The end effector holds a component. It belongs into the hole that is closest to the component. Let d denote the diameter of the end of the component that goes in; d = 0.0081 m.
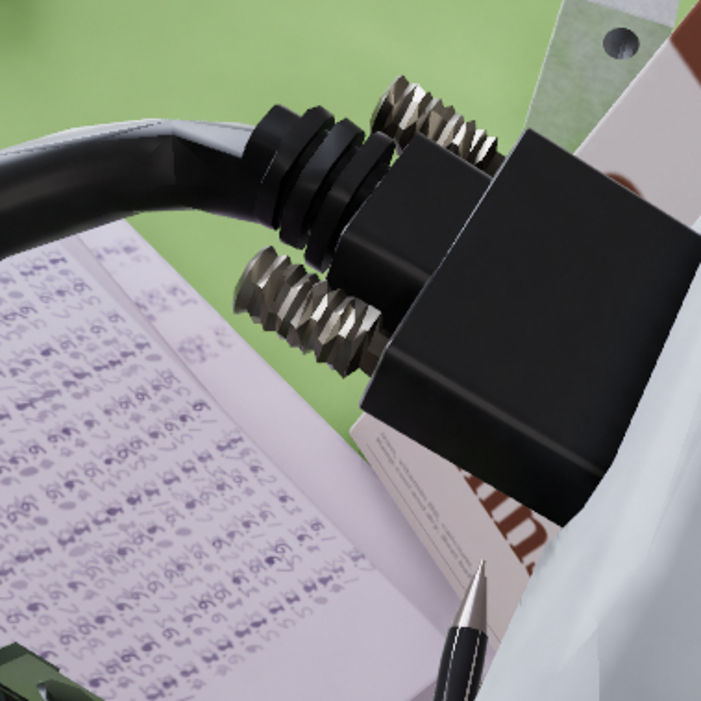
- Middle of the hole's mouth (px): (621, 43)
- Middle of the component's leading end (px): (483, 559)
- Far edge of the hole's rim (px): (617, 59)
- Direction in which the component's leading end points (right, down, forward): [0.21, -0.87, 0.45]
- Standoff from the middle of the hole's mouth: 145.8 mm
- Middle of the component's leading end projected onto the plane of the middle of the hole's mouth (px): (613, 48)
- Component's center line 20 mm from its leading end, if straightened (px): (458, 655)
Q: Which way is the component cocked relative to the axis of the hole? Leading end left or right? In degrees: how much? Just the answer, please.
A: Left, 2°
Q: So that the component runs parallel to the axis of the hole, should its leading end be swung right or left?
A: Right
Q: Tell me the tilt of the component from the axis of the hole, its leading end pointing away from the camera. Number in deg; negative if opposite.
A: 3
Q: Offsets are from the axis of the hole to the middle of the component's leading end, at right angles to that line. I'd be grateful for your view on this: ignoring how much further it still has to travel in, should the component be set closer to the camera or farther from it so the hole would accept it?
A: closer
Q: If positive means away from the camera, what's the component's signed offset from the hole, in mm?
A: +1.8 mm
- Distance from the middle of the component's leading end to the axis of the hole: 2.4 mm
